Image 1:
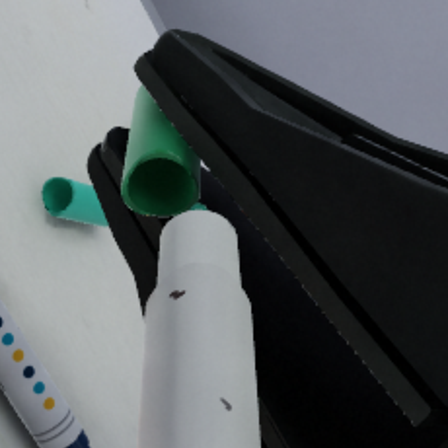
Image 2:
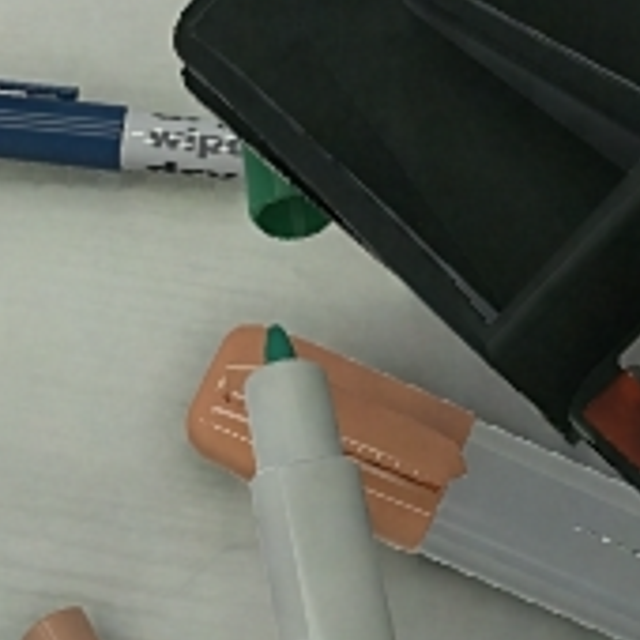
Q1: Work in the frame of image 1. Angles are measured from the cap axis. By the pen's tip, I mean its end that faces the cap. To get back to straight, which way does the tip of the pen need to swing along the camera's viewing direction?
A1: Away from the camera
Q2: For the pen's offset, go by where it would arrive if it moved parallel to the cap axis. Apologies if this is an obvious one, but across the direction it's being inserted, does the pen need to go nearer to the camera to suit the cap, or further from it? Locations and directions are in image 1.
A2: further
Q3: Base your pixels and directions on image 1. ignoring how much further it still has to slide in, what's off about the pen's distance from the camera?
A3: it's too close
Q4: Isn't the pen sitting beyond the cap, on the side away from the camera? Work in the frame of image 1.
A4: No
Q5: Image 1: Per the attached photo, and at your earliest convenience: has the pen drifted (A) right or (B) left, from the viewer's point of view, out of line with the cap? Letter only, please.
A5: A
